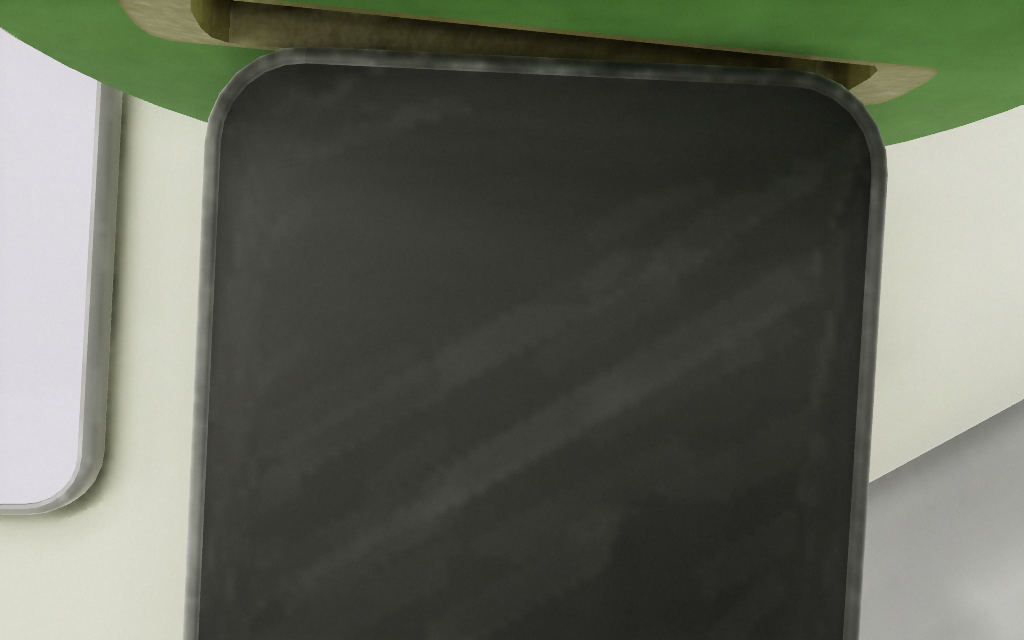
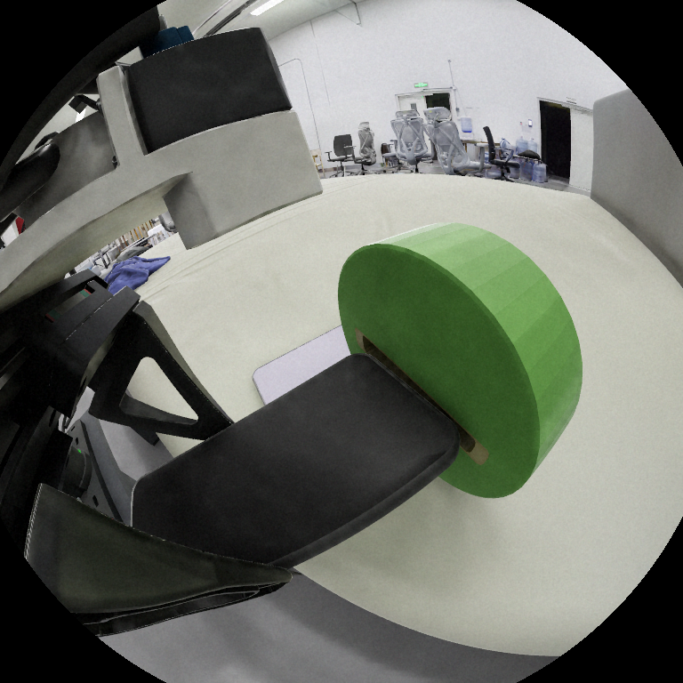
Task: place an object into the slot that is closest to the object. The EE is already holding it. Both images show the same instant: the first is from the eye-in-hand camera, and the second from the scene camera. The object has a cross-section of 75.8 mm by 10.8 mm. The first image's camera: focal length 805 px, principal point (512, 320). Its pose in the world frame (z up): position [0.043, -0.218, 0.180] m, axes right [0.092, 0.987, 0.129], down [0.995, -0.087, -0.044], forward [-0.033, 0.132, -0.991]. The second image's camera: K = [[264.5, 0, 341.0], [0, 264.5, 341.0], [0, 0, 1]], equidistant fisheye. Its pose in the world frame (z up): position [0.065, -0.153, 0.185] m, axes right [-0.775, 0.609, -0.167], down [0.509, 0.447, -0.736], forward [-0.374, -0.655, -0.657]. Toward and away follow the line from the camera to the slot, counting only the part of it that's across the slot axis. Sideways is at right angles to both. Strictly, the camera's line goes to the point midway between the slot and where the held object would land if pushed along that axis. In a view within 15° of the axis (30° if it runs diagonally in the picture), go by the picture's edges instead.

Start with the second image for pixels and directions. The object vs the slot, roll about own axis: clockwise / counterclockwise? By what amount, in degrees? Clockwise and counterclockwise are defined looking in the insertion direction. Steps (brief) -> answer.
Across its leading end, its midline runs from (370, 357) to (461, 433)
Matched to the slot, that would run from (368, 350) to (459, 439)
So it's rolled about 9° counterclockwise
=> counterclockwise, 9°
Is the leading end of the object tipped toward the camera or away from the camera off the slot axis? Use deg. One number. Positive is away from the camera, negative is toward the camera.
-4
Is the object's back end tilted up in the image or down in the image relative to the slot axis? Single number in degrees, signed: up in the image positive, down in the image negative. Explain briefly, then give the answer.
Leading end at (409, 389)
50 mm back along its center line: (311, 454)
If it were straight, that would be at (309, 451)
The difference has a component of 4.1 px down in the image
At about 2.46 px/mm, that's 4.1 / 2.46 = 1.7 mm
Its back end leans asin(1.7 / 50) = 2° that way, so its leading end points up in the image
=> -2
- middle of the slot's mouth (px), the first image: (547, 54)
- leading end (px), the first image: (548, 64)
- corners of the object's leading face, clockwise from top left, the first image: (257, 36), (845, 63), (812, 89), (285, 64)
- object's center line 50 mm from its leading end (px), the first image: (524, 499)
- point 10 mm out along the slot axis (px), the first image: (543, 140)
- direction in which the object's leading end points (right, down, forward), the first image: [0.05, -1.00, -0.02]
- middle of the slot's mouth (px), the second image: (411, 388)
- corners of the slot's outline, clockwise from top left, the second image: (361, 333), (477, 442), (469, 454), (364, 350)
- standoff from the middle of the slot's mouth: 1.2 mm
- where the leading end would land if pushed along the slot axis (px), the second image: (411, 388)
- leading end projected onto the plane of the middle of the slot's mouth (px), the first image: (548, 53)
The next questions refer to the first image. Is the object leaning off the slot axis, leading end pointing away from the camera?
no
